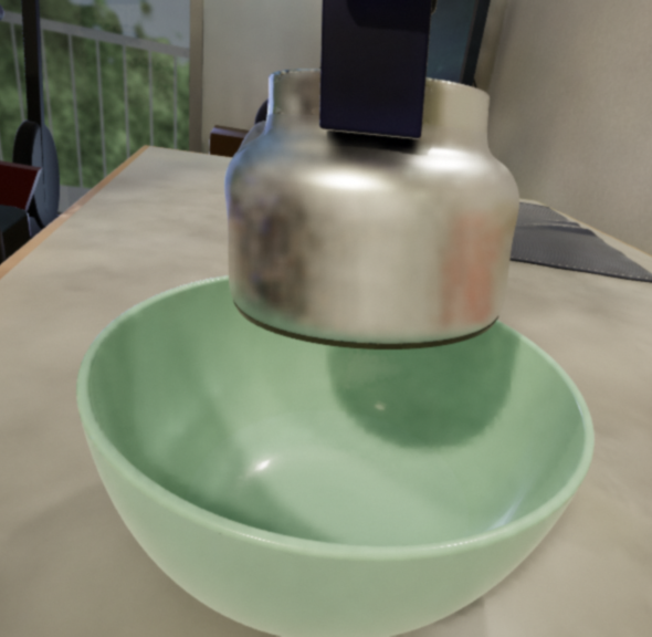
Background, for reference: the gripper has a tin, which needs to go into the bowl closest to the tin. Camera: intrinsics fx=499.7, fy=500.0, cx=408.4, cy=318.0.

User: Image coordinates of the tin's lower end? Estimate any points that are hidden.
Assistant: [369, 301]

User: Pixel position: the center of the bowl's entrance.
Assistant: [357, 355]

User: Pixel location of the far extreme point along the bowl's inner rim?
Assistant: [370, 279]

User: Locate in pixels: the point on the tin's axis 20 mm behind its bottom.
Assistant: [372, 236]

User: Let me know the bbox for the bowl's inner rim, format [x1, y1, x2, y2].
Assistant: [88, 272, 585, 541]

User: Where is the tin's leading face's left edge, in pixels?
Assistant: [239, 292]

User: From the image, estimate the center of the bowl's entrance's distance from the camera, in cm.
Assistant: 16.2 cm

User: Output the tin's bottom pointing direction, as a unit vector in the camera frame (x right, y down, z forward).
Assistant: [-0.08, 0.94, 0.32]

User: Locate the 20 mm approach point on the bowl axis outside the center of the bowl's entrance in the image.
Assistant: [366, 298]

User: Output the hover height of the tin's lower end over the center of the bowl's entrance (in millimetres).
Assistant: 18.8 mm

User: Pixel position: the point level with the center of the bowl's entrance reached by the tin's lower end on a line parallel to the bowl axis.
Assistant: [360, 353]

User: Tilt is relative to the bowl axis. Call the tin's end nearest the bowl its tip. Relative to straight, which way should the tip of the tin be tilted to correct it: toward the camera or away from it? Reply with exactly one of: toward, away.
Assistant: away

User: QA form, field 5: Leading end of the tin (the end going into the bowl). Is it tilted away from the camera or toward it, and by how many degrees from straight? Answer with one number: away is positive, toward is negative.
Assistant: -6°

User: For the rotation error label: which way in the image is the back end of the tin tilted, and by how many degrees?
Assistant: Left, 6°

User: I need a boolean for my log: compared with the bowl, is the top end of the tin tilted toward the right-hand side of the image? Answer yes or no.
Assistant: no

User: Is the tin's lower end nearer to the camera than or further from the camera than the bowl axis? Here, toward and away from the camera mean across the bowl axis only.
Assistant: further

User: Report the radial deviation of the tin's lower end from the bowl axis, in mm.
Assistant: 1.9 mm
